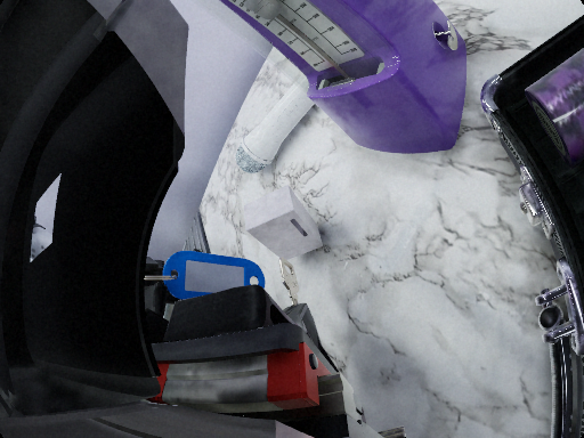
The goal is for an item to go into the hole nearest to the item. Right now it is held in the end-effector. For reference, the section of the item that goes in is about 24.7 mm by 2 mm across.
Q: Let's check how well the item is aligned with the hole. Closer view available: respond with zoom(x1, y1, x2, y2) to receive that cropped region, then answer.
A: zoom(220, 180, 360, 320)
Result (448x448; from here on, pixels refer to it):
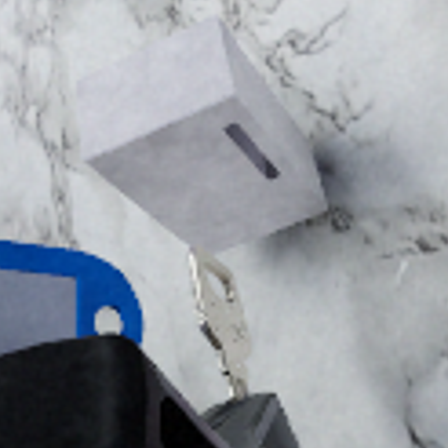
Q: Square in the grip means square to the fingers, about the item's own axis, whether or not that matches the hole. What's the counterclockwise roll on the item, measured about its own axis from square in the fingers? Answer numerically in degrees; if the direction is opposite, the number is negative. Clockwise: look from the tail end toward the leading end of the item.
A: +1
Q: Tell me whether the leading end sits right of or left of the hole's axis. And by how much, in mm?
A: left, 13.9 mm
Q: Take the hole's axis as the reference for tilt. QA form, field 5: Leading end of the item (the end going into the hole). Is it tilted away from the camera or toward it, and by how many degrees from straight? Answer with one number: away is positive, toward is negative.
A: -4°
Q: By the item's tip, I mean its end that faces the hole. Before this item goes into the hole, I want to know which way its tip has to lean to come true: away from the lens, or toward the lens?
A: Away from the lens
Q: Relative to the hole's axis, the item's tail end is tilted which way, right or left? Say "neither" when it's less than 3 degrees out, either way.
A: neither
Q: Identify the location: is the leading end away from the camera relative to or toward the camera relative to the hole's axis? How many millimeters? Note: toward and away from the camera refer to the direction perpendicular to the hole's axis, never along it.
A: toward, 2.3 mm
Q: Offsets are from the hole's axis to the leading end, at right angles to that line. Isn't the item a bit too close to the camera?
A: Yes
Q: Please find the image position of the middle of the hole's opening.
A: (253, 153)
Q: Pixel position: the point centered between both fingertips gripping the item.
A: (239, 386)
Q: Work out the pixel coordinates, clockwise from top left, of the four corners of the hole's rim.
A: (221, 128), (236, 121), (281, 175), (268, 180)
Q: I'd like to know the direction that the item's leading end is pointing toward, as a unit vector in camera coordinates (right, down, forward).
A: [-0.20, -0.82, 0.53]
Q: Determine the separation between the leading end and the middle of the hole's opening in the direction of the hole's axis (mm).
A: 24.9 mm
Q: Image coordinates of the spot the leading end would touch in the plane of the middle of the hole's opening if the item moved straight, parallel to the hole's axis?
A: (191, 160)
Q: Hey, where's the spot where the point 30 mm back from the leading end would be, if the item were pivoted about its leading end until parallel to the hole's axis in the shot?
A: (236, 393)
